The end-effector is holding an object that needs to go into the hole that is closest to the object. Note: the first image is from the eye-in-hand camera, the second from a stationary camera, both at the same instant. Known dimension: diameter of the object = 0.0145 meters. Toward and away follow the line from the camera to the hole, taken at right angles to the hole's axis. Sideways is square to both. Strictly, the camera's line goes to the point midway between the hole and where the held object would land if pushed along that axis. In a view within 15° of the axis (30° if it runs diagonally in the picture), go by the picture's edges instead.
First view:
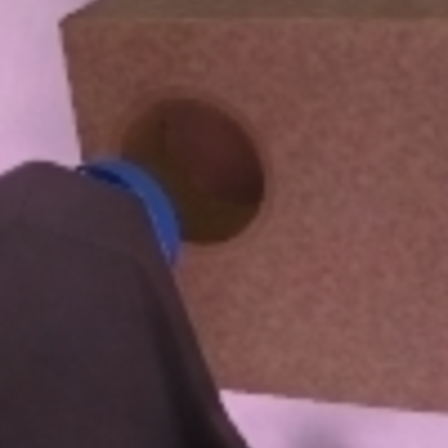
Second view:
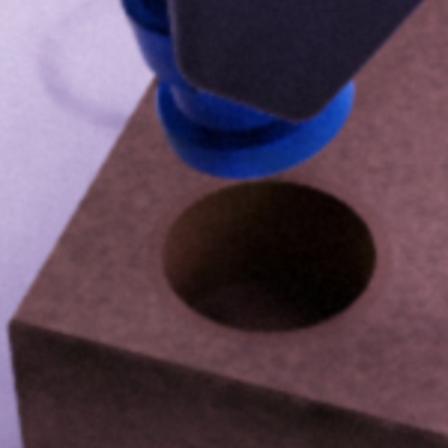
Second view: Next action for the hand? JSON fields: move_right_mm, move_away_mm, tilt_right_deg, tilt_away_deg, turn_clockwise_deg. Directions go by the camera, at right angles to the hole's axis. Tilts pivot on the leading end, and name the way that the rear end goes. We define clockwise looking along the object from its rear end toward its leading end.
{"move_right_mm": 0.2, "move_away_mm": 0.5, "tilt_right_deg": 12, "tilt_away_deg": 5, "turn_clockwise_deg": 0}
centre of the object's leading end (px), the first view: [119, 231]
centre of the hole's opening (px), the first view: [190, 172]
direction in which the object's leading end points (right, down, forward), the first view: [0.60, -0.24, 0.76]
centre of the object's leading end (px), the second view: [259, 109]
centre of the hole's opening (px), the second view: [268, 254]
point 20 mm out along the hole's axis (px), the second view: [260, 58]
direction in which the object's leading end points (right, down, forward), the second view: [0.31, 0.74, 0.60]
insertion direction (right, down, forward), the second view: [0.09, 0.82, 0.57]
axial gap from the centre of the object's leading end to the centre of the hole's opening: 15 mm
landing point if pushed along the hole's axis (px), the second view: [265, 258]
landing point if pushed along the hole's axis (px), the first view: [185, 171]

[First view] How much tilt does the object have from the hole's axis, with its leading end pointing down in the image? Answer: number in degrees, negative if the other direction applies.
13.3

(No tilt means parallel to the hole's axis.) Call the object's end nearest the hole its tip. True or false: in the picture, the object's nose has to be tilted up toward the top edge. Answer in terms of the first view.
True
